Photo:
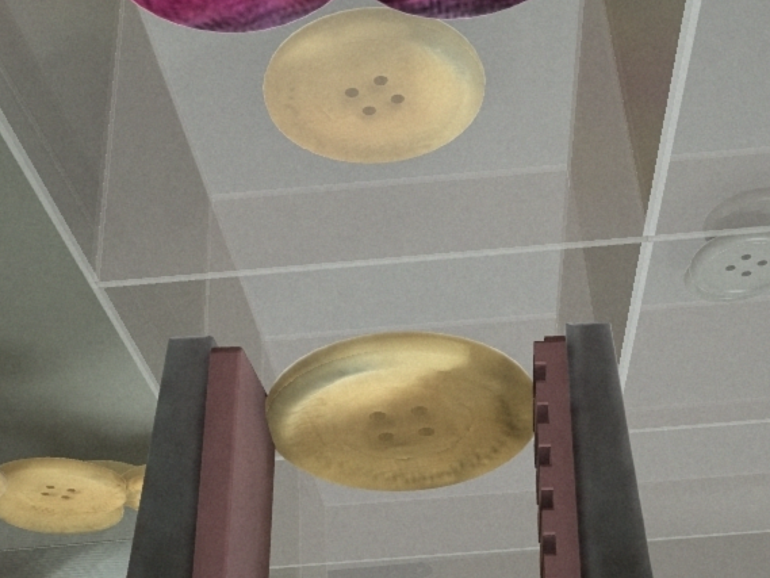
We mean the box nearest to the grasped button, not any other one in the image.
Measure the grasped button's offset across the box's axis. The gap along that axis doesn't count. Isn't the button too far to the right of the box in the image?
Yes
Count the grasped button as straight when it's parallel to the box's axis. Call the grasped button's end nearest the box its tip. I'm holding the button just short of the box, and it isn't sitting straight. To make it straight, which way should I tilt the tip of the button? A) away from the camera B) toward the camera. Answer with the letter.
B
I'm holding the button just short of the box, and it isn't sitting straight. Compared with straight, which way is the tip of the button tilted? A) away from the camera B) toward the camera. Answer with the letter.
A
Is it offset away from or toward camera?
Toward
